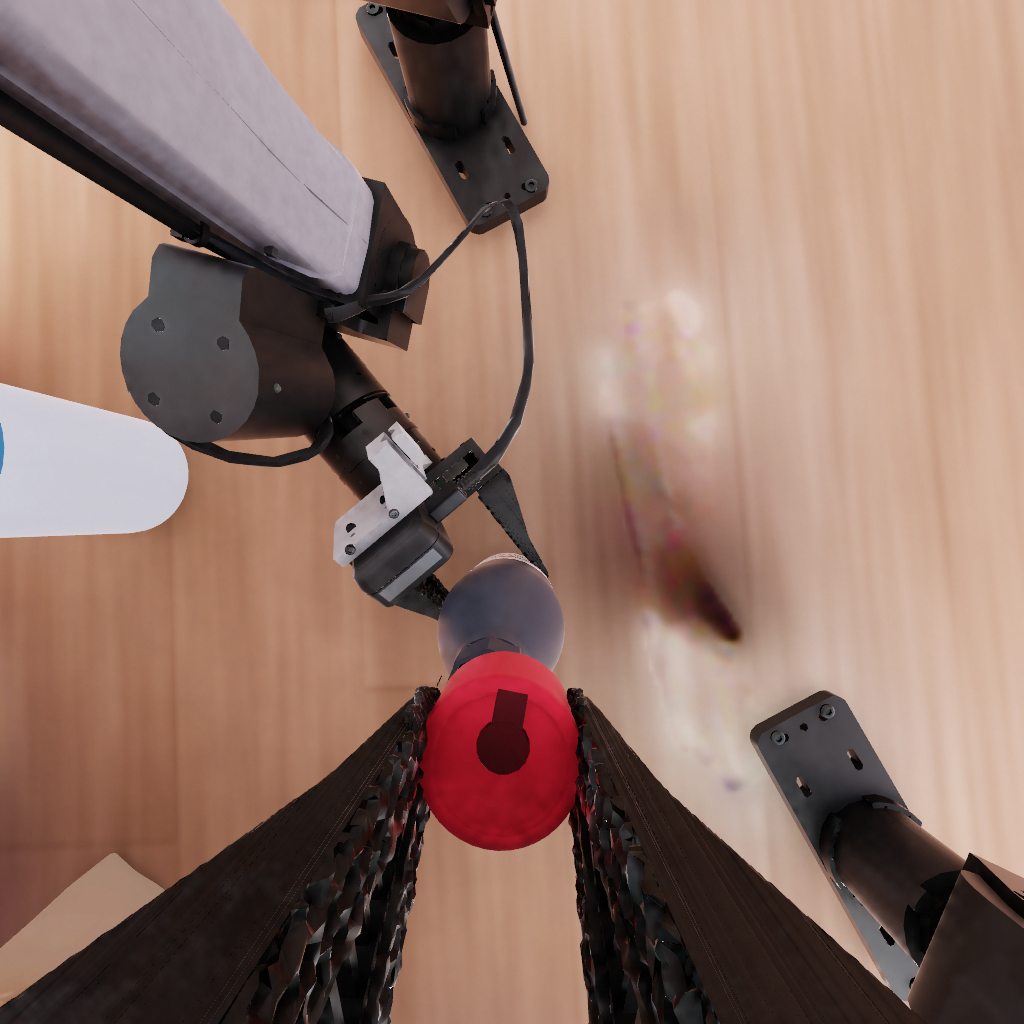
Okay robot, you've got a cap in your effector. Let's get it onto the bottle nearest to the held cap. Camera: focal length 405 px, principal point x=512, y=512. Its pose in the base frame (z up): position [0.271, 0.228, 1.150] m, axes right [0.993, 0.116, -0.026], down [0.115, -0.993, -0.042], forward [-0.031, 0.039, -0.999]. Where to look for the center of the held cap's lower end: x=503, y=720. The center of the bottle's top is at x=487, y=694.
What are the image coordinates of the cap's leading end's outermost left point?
x=436, y=708
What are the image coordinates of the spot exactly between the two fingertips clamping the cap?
x=503, y=712
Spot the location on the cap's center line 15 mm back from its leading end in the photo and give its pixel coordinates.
x=501, y=753
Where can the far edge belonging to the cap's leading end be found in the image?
x=492, y=791
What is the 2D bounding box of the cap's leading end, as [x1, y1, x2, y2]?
[436, 650, 572, 791]
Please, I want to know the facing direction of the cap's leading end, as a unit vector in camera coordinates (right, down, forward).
[0.02, 0.08, 1.00]
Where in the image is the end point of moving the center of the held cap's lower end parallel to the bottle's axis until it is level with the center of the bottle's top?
x=507, y=681
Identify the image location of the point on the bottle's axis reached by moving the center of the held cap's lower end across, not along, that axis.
x=478, y=736
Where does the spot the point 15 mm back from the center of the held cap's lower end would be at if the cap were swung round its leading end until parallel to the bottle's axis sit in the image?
x=500, y=756
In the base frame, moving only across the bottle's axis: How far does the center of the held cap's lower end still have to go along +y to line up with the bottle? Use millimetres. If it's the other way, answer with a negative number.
-4.6
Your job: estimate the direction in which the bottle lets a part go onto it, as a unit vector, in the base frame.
[0.00, 0.00, -1.00]
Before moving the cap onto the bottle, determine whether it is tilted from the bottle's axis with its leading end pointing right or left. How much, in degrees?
0°
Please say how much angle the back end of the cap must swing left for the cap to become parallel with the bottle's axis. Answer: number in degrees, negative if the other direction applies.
0
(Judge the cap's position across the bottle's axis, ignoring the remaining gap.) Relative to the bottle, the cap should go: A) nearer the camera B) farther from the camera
B
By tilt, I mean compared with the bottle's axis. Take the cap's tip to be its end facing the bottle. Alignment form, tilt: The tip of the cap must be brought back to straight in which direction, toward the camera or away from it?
The tip must be brought back 2° toward the camera.
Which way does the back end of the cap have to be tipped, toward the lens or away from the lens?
Away from the lens
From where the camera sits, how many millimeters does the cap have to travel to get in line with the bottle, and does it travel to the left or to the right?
5.3 mm, to the left
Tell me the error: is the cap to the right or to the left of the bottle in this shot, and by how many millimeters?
To the right, 5.3 millimeters
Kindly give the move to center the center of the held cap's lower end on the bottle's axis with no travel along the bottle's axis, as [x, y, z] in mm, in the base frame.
[-5.5, -4.6, 0.0]
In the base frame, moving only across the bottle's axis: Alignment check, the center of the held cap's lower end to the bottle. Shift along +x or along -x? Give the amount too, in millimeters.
-x, 5.5 mm
